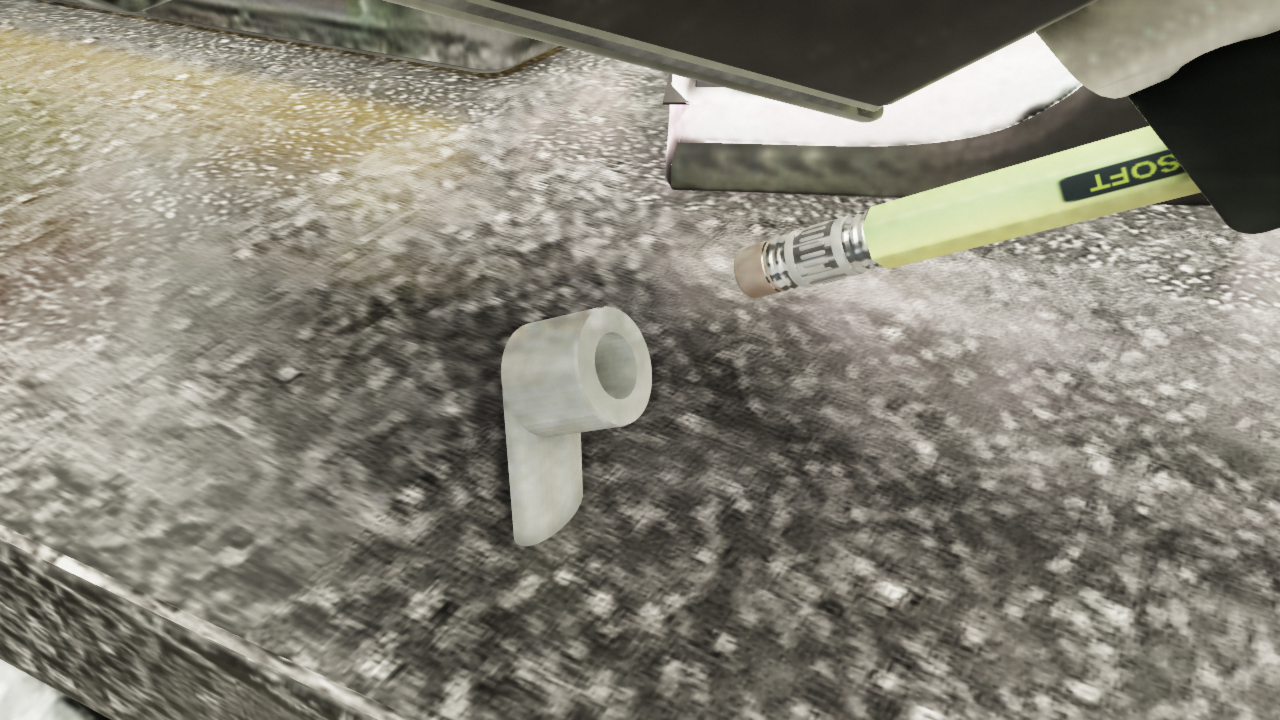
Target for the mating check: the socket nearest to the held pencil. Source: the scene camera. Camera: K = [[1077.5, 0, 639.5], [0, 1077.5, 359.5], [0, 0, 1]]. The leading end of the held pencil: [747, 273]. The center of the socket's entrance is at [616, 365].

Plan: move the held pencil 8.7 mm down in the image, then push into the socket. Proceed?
No. Swing the held pencil's back end 5° away from the camera, pivoting on its leading end. Then make that move, and guide it straight in.

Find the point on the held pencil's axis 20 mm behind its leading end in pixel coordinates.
[883, 237]

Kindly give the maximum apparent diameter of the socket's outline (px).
68

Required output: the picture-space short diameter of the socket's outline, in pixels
41

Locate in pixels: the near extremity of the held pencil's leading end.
[732, 276]

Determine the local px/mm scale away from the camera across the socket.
4.2

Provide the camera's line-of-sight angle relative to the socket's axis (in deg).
53

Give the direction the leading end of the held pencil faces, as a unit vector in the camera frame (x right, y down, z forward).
[-0.74, 0.16, 0.65]

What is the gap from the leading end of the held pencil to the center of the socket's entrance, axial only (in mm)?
23.9

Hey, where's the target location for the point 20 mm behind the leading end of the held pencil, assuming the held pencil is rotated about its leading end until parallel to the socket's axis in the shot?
[890, 240]

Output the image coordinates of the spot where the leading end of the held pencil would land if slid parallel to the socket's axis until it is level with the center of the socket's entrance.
[605, 306]

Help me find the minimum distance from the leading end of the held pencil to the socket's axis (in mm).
8.7
